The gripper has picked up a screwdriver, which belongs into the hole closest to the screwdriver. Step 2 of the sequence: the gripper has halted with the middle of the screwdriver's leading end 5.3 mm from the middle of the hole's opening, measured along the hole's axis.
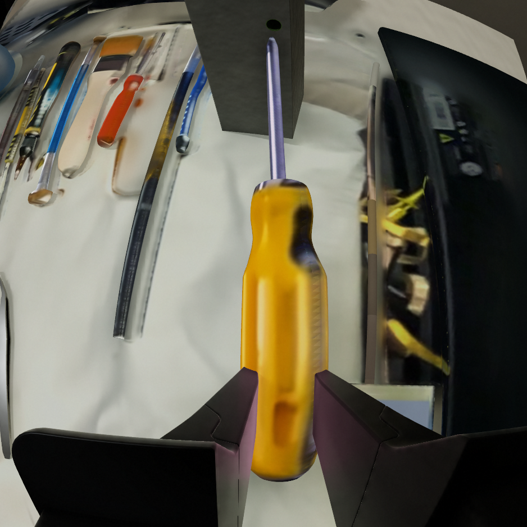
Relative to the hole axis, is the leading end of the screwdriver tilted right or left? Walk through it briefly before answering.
Leading end at [271, 38]
50 mm back along its center line: [275, 119]
If it were straight, that would be at [244, 108]
The difference has a component of 32.9 px right
At about 2.67 px/mm, that's 32.9 / 2.67 = 12.3 mm
Its tail end leans asin(12.3 / 50) = 14° that way, so its leading end points left
Final answer: left
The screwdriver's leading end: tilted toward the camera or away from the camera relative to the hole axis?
toward
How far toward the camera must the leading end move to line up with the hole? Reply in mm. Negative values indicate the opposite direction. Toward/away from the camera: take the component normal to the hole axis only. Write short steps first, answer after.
Leading end at [271, 38], hole at [273, 25]
Gap along the axis ≈ 5.3 mm
Pushed straight in, it lands at [274, 32]
Its miss has a component of 7.2 px away from the camera
Scale that way ≈ 1.64 px/mm
Offset = 7.2 / 1.64 = 4.4 mm
Final answer: 4.4
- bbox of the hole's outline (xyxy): [266, 19, 281, 30]
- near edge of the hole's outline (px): [275, 19]
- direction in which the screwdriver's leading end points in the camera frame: [0.00, -1.00, 0.00]
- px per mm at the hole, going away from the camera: 1.7
